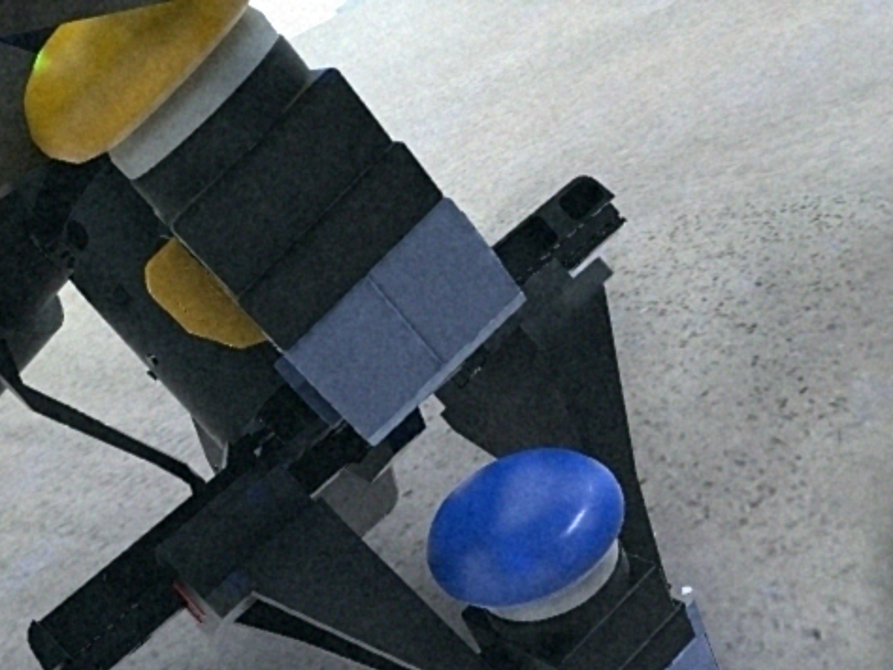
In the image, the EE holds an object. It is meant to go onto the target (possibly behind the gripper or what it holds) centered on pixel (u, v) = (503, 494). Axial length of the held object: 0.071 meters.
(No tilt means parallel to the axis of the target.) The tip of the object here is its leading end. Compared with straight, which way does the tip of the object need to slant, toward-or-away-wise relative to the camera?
Away from the camera

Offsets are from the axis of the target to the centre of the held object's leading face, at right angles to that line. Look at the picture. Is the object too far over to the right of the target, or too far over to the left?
left

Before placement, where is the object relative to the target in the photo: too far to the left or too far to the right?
It's too far to the left.

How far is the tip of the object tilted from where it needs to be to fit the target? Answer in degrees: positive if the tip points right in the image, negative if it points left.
+12°
